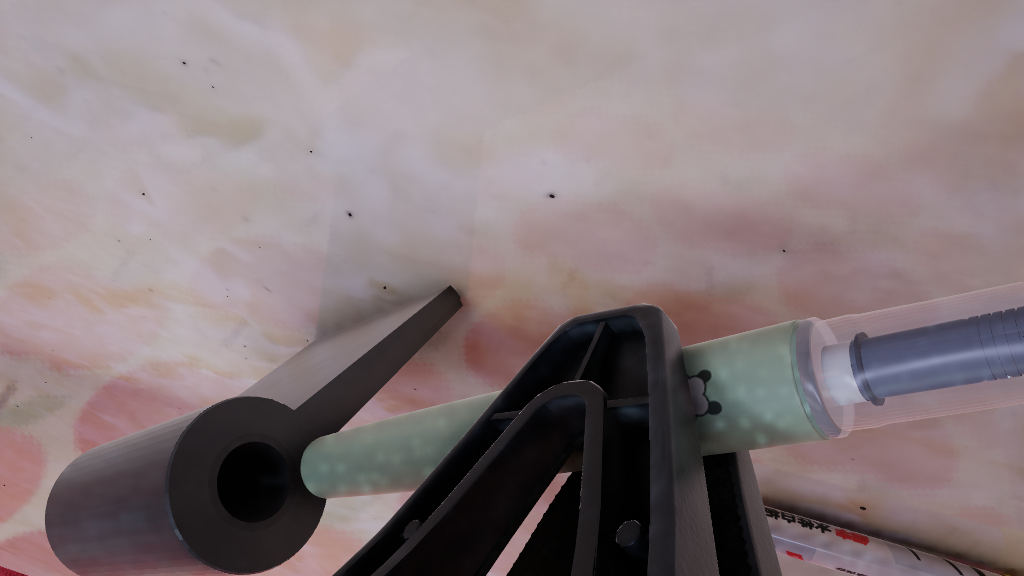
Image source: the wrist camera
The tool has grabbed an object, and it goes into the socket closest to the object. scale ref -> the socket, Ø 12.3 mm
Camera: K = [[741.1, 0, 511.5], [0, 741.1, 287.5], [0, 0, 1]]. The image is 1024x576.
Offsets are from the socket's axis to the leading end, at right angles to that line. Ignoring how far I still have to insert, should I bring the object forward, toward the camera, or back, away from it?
I should bring it forward.
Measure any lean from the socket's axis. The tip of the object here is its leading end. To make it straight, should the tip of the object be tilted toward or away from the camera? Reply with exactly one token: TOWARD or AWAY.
AWAY
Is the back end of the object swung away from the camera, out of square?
Yes
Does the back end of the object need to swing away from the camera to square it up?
No
